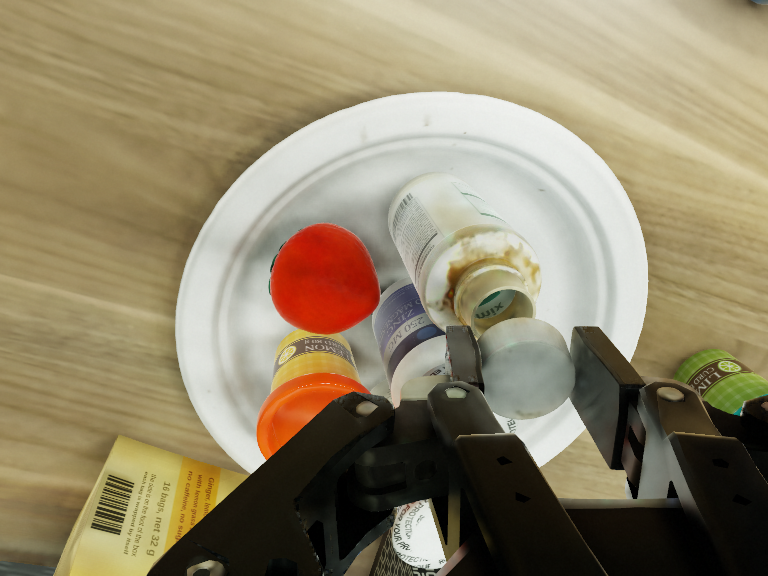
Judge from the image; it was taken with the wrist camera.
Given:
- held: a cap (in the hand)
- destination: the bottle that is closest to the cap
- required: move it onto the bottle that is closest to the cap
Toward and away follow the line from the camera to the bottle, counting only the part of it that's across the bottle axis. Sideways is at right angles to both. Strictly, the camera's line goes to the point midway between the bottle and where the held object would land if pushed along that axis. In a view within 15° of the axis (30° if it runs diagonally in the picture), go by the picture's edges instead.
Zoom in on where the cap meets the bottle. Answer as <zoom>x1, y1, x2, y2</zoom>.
<zoom>410, 230, 600, 420</zoom>
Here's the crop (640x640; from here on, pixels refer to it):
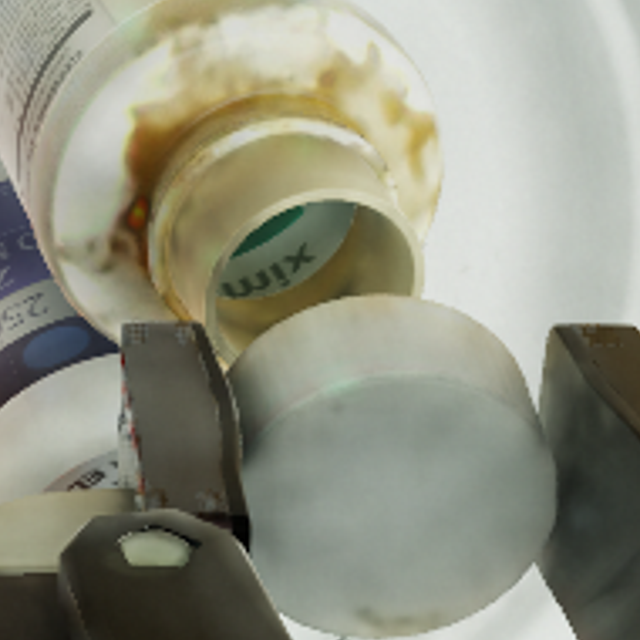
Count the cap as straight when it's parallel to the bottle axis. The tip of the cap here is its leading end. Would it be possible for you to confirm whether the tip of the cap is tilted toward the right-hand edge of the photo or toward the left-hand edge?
It is tilted toward the right-hand edge.
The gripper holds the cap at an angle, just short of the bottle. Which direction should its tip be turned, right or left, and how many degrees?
Left, 9 degrees
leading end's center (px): (365, 429)
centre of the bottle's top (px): (316, 292)
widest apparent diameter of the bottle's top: 233 px
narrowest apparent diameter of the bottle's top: 190 px
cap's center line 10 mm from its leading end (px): (388, 504)
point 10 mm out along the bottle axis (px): (353, 348)
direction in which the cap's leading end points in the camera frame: [0.01, -0.49, 0.87]
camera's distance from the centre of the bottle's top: 19.1 cm
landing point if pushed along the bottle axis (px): (286, 306)
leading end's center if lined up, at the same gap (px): (398, 415)
